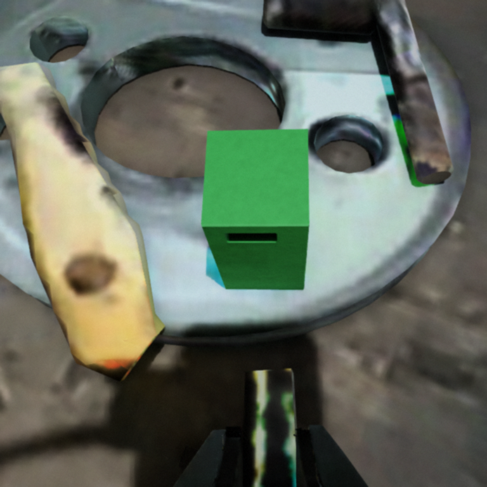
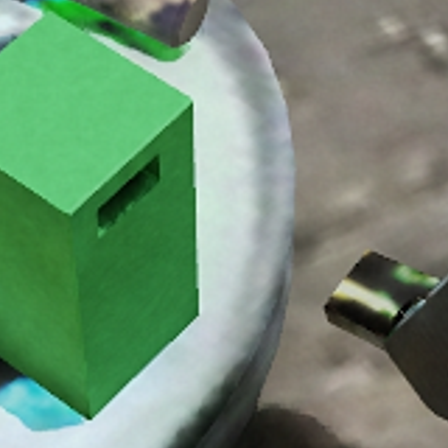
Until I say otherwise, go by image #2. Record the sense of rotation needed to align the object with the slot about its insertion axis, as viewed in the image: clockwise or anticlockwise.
clockwise

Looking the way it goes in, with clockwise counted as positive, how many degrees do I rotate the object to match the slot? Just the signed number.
+8

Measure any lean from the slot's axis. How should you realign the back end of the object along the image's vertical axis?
Tilt it down

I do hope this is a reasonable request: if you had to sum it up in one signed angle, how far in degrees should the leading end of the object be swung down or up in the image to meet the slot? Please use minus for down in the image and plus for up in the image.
+6°

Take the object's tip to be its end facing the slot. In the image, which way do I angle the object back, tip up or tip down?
Tip up

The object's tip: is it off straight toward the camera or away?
Away, by 7°.

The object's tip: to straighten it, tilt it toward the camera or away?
Toward, by 7°.

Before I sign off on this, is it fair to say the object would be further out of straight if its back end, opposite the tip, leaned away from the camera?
No

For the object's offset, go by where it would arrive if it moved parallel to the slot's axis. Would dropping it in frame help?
Yes

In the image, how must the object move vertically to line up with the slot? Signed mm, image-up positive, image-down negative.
-5.3 mm
